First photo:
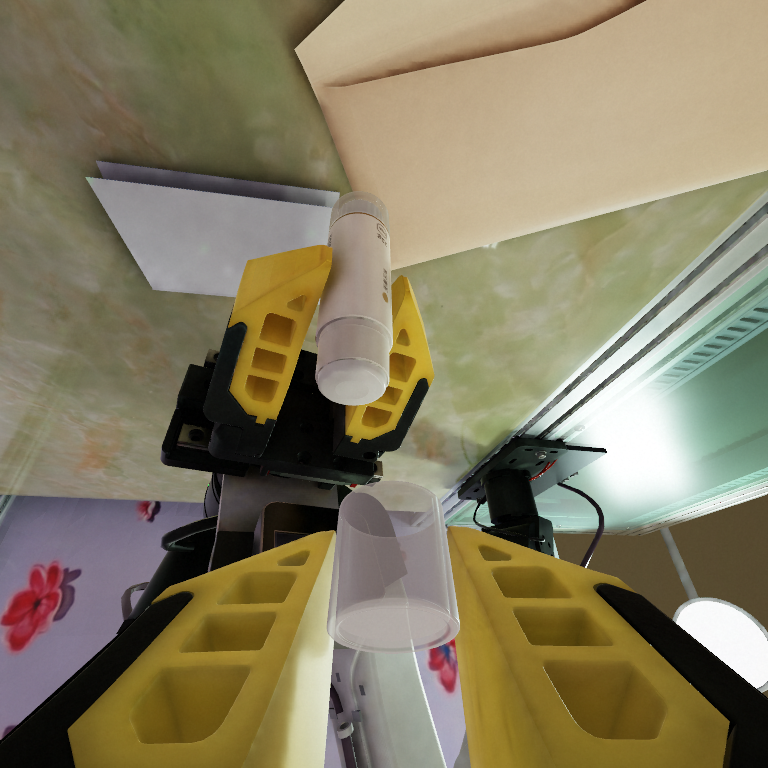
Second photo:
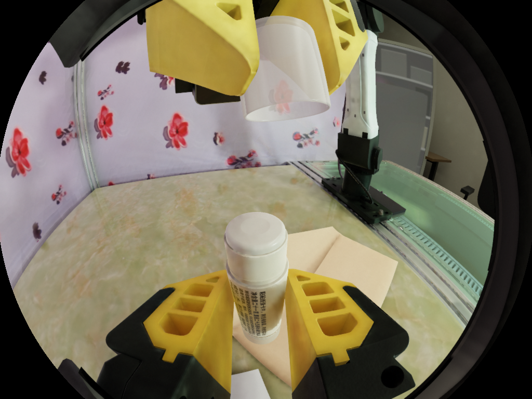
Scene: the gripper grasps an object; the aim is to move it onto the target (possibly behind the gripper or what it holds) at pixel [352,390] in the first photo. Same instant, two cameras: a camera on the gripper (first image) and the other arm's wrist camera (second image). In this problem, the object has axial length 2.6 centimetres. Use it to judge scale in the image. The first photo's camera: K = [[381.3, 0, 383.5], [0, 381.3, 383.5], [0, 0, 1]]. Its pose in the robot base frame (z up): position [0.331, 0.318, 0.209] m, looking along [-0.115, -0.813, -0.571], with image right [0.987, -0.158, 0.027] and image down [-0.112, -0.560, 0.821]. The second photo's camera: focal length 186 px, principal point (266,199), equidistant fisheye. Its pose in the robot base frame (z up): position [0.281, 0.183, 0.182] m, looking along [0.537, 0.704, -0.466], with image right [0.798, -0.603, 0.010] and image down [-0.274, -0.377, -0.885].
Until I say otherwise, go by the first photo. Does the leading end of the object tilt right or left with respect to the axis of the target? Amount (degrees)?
Right, 2 degrees
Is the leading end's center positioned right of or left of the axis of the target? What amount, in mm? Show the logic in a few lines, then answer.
Leading end at (390,511), target at (352,390)
Gap along the axis ≈ 35.8 mm
Pushed straight on, it lands at (386,390)
Its miss has a component of 33.8 px right
Scale that way ≈ 3.35 px/mm
Offset = 33.8 / 3.35 = 10.1 mm
=> Right, 10.1 mm
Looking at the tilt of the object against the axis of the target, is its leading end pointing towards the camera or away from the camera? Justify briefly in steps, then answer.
If it were straight, the object would be seen about 74° from end-on
It's seen about 57° from end-on
Its tail end leans 74 - 57 = 17° towards the camera, so its leading end points away from the camera
=> Away
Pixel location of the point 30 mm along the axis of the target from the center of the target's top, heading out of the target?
(350,488)
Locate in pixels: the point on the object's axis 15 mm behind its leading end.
(392,573)
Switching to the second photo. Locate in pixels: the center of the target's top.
(255,225)
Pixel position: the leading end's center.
(287,113)
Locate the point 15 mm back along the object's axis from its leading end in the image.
(279,67)
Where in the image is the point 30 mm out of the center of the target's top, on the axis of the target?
(254,133)
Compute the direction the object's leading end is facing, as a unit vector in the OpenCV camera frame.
[0.14, 0.96, 0.24]
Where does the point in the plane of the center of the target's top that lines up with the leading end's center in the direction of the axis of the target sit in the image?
(282,218)
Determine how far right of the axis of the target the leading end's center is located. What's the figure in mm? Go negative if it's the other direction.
9.1
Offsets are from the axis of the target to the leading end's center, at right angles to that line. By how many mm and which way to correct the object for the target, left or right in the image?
9.1 mm left
